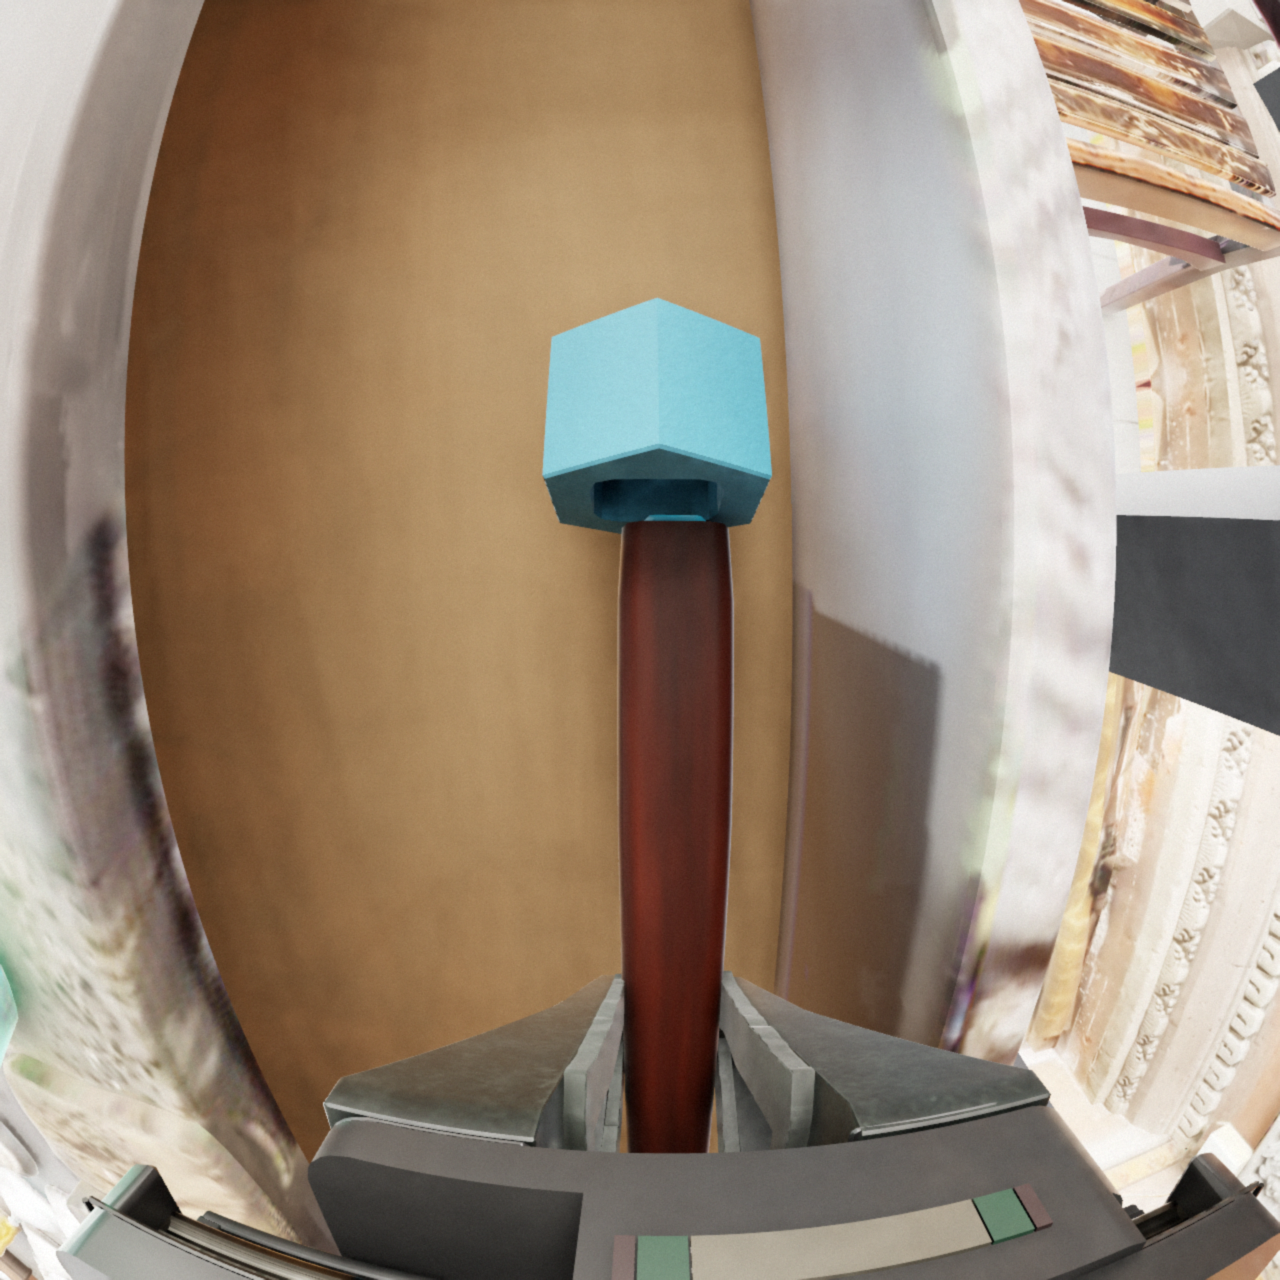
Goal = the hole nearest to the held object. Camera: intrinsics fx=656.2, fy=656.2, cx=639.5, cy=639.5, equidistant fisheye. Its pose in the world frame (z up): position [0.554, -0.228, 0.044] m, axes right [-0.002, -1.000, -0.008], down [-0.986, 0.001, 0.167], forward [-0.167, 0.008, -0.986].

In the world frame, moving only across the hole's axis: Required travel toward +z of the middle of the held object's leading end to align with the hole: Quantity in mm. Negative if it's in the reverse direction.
+7.3

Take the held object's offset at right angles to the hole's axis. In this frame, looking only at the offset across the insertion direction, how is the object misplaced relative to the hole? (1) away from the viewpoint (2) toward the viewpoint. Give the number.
1

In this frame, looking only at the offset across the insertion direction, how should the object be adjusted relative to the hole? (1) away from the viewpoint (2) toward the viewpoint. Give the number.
2

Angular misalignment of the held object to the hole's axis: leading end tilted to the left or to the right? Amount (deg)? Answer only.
Right, 0.6°

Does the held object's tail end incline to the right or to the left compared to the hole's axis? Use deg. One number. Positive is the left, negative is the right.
+0.6

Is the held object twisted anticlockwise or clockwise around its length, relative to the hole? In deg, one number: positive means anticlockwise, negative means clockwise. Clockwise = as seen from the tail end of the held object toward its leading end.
+0.7

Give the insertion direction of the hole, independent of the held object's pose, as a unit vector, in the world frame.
[0.94, 0.00, -0.34]

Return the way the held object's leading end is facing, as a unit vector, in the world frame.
[0.94, -0.01, -0.34]

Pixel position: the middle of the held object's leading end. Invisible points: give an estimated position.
(674, 521)

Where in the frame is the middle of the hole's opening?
(656, 501)

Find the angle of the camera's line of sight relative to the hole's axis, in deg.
67.9°

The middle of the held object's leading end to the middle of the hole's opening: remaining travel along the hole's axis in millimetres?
1.0 mm

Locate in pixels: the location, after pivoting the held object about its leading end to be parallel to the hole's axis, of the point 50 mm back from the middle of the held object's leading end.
(676, 784)

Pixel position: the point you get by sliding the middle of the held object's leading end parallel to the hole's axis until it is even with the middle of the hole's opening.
(674, 516)

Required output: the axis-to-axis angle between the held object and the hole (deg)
0.6°
